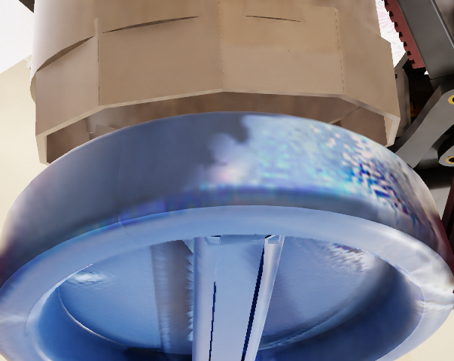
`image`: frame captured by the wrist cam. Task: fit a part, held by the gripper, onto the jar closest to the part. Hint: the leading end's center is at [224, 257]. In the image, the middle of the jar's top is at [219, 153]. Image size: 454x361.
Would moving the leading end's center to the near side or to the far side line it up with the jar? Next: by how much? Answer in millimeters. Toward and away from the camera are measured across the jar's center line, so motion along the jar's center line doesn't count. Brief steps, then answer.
Leading end at [224, 257], jar at [219, 153]
Gap along the axis ≈ 22.9 mm
Pushed straight on, it lands at [218, 152]
Its miss has a component of 0.8 px to the near side
Scale that way ≈ 1.13 px/mm
Offset = 0.8 / 1.13 = 0.7 mm
So: 0.7 mm to the far side

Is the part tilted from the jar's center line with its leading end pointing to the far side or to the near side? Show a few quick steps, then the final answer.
If it were straight, the part would be seen about 87° from end-on
It's seen about 60° from end-on
Its back end leans 87 - 60 = 27° to the near side, so its leading end points to the far side
So: Far side

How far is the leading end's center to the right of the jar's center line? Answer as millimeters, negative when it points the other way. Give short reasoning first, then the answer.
Leading end at [224, 257], jar at [219, 153]
Gap along the axis ≈ 22.9 mm
Pushed straight on, it lands at [218, 152]
Its miss has a component of 1.7 px left
Scale that way ≈ 4.56 px/mm
Offset = 1.7 / 4.56 = 0.4 mm
So: -0.4

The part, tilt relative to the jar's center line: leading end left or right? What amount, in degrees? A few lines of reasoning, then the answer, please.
Leading end at [224, 257]
10 mm back along its center line: [227, 301]
If it were straight, that would be at [227, 306]
The difference has a component of 0.4 px right
At about 4.93 px/mm, that's 0.4 / 4.93 = 0.1 mm
Its back end leans asin(0.1 / 10) = 1° that way, so its leading end points left
So: 1° left

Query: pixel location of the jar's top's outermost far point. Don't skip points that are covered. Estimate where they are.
[221, 186]

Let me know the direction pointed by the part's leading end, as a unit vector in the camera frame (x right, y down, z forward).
[-0.08, -0.78, 0.62]
